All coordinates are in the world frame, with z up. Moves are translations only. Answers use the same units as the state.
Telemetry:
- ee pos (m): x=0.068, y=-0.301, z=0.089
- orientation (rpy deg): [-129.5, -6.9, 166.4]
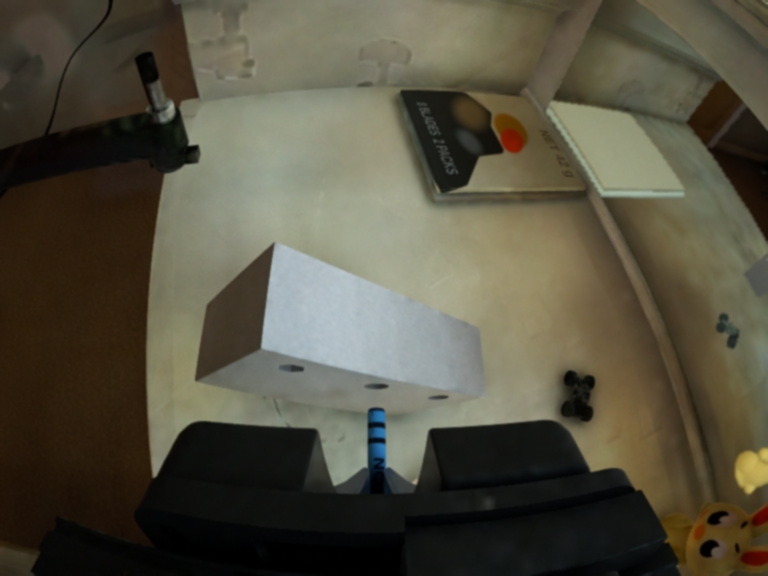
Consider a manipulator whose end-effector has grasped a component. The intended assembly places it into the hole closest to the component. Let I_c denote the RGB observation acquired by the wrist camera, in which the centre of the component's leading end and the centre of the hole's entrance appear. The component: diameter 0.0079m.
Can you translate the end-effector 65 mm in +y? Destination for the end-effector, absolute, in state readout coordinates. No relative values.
x=0.068, y=-0.236, z=0.089
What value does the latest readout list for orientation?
[-129.5, -6.9, 166.4]
